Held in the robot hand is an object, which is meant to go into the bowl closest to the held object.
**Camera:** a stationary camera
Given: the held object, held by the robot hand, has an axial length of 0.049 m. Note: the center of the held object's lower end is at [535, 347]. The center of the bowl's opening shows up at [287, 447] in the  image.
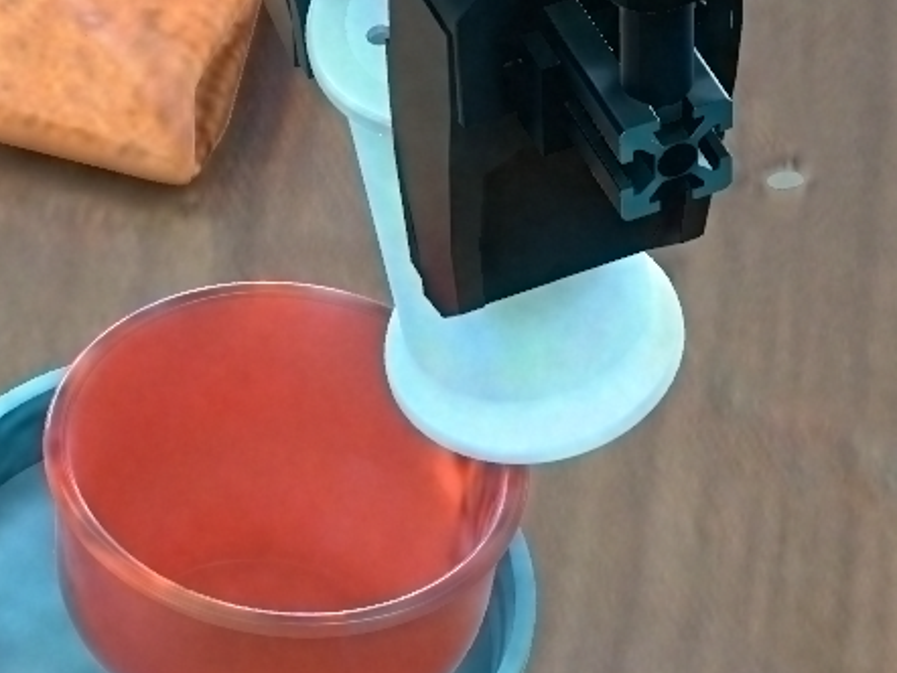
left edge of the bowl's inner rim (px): [69, 413]
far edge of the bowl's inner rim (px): [314, 296]
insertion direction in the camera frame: [-0.07, 0.73, 0.68]
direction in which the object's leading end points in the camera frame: [0.19, 0.66, 0.73]
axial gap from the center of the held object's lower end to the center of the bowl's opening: 4.9 mm
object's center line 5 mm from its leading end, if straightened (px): [541, 311]
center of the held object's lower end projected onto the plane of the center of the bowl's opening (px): [529, 382]
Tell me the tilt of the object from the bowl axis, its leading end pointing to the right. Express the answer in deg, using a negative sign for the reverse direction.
14
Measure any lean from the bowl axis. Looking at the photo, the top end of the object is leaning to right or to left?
left
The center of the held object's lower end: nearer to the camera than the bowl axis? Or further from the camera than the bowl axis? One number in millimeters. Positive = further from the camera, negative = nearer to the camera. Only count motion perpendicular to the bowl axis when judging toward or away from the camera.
13.9
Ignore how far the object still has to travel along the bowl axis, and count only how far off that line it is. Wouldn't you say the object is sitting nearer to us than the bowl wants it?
No
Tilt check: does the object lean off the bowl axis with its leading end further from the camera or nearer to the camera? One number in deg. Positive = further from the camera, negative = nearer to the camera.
8
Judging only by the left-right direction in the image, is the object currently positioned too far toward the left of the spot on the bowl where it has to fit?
No
